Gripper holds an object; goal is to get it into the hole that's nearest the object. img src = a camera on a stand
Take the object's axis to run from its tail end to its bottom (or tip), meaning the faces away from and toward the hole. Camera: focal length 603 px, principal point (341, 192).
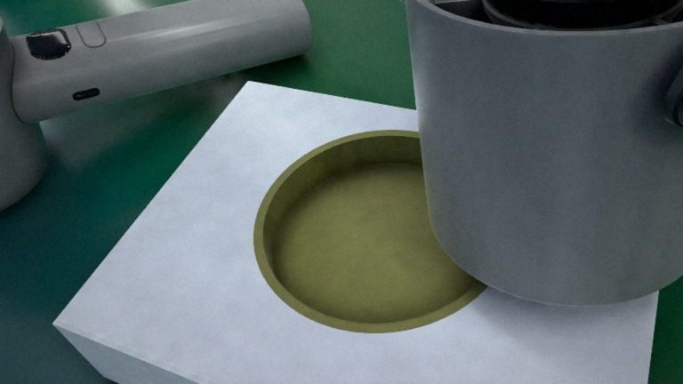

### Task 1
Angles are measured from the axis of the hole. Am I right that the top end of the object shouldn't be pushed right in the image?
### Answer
No
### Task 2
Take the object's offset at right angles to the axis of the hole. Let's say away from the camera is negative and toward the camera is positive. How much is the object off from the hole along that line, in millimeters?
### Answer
+3.3 mm
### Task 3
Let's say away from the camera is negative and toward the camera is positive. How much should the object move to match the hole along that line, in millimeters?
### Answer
-3.3 mm
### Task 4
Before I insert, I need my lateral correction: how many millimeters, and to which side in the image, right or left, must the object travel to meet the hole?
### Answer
39.6 mm, left
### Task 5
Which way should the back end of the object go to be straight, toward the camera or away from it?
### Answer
Toward the camera, by 8°.
